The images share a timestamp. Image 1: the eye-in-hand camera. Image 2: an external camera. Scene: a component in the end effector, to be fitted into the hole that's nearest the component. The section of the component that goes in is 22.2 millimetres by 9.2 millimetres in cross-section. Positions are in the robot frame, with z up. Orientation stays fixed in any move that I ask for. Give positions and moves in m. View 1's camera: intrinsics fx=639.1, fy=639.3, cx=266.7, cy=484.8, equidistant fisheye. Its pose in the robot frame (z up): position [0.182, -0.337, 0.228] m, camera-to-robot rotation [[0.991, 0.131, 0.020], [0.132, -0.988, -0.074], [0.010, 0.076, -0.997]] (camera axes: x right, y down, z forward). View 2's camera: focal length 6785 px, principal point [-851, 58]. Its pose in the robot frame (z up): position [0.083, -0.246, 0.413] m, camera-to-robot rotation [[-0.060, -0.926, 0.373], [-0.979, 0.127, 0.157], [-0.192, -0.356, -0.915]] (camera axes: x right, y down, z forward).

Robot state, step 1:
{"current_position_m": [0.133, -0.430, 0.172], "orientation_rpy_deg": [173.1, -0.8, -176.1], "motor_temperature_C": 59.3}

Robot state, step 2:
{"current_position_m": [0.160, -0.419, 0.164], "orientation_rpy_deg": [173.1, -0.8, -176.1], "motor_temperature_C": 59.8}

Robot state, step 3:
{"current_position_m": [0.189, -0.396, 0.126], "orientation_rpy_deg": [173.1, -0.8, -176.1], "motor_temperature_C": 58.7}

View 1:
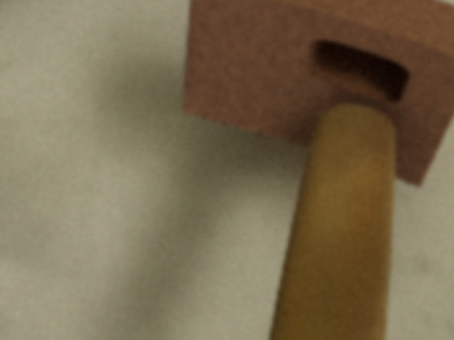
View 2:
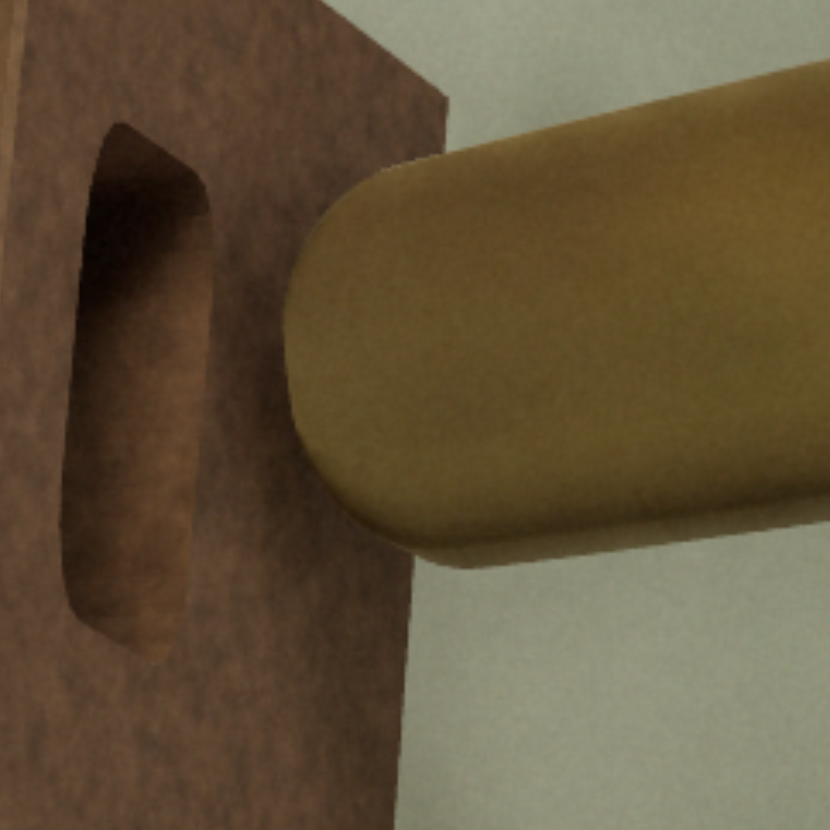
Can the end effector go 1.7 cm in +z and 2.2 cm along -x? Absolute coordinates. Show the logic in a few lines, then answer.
Now at [0.189, -0.396, 0.126]
Move by [-0.022, 0.000, 0.017]
x: 0.189 - 0.022 = 0.167
y: -0.396 + 0.000 = -0.396
z: 0.126 + 0.017 = 0.143
=> [0.167, -0.396, 0.143]
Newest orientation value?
[173.1, -0.8, -176.1]
